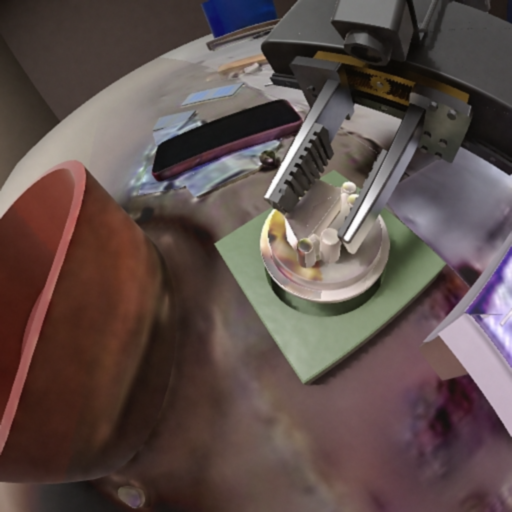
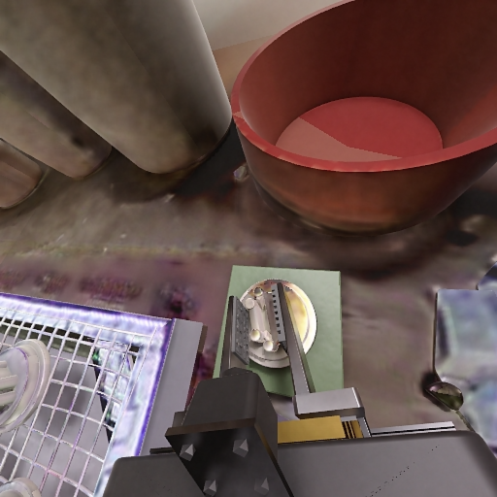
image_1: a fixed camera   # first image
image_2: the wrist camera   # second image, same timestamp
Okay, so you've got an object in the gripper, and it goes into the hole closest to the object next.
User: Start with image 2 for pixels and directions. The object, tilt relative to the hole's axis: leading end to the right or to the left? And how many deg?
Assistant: Right, 5°
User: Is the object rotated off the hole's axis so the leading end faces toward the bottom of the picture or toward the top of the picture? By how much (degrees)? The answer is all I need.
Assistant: Down, 1°
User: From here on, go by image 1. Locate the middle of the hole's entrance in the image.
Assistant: [325, 256]
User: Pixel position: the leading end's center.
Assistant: [325, 241]
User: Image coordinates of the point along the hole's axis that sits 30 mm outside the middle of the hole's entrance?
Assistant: [322, 224]
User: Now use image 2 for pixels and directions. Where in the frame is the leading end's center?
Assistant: [273, 320]
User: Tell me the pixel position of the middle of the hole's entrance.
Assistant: [275, 320]
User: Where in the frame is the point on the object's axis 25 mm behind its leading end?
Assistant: [265, 316]
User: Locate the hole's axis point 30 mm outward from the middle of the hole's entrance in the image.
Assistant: [270, 316]
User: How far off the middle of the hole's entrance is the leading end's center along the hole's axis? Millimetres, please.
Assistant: 14 mm
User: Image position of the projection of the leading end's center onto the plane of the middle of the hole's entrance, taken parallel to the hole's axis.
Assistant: [275, 321]
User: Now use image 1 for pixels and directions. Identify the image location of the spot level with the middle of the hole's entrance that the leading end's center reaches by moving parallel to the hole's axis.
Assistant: [325, 255]
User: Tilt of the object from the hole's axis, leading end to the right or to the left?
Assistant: Left
